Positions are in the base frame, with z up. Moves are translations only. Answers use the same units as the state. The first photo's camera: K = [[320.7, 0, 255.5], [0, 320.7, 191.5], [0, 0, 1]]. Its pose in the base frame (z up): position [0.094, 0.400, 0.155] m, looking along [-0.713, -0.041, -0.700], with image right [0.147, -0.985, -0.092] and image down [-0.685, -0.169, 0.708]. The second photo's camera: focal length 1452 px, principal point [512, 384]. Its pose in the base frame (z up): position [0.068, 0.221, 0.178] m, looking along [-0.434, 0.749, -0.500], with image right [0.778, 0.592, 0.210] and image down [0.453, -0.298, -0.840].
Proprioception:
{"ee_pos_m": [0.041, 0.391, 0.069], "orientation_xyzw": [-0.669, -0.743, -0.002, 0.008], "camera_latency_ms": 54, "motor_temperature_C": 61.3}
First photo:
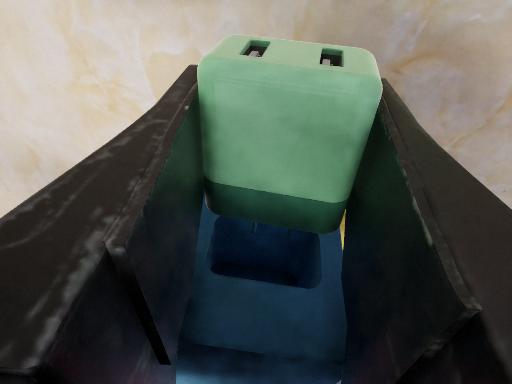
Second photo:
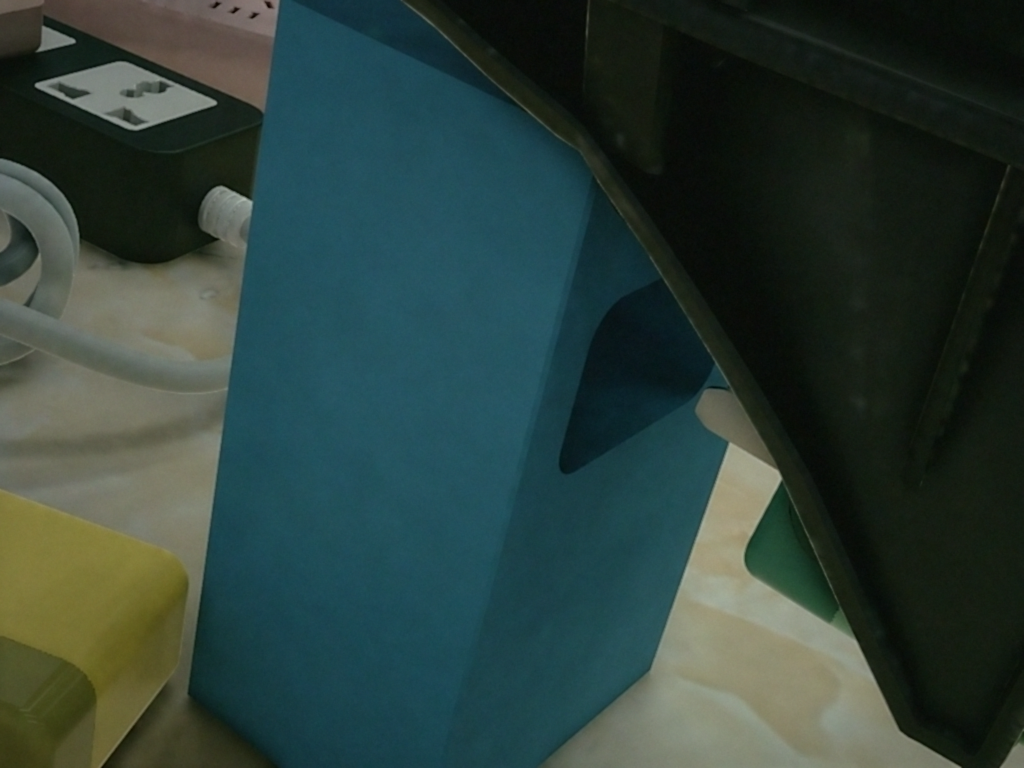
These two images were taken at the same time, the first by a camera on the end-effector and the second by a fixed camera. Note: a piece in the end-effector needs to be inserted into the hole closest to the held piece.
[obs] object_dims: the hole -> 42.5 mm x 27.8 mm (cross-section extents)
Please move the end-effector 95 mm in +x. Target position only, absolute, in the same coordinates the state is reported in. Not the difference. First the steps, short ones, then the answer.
Now at [0.041, 0.391, 0.069]
Move by [0.095, 0.000, 0.000]
x: 0.041 + 0.095 = 0.136
y: 0.391 + 0.000 = 0.391
z: 0.069 + 0.000 = 0.069
Answer: [0.136, 0.391, 0.069]
